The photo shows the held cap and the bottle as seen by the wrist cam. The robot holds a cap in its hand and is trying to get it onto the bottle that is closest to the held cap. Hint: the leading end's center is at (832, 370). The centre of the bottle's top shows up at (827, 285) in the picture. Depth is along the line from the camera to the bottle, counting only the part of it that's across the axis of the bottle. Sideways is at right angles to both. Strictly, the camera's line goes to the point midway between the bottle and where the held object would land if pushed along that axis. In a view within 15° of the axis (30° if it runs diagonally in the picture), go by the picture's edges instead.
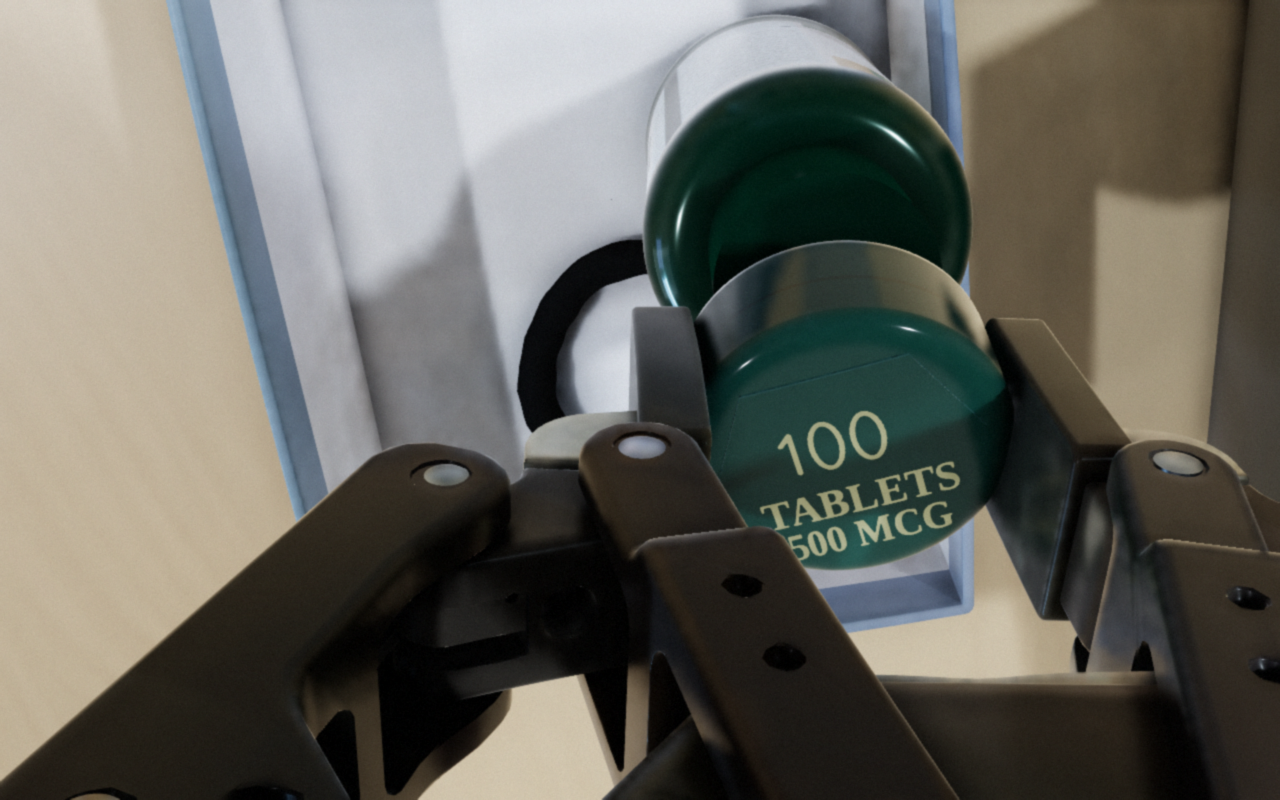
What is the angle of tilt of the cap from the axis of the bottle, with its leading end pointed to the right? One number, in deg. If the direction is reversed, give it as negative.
5

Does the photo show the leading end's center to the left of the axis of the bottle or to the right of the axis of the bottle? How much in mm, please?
left, 3.3 mm

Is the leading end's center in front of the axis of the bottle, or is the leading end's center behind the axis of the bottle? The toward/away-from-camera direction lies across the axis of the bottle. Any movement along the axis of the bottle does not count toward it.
behind

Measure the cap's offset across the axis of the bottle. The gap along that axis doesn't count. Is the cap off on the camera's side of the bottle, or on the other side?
the other side

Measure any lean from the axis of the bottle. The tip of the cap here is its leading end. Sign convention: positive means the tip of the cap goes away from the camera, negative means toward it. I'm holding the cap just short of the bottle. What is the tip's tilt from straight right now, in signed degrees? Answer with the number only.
-14

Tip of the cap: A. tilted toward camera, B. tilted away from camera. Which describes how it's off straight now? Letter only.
A
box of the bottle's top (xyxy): [713, 172, 943, 391]
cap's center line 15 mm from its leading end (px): (845, 443)
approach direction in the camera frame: [0.01, -0.37, 0.93]
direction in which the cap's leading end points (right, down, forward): [0.00, -0.60, 0.80]
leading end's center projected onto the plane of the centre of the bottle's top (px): (821, 340)
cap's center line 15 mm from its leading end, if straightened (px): (847, 414)
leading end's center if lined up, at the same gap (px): (838, 312)
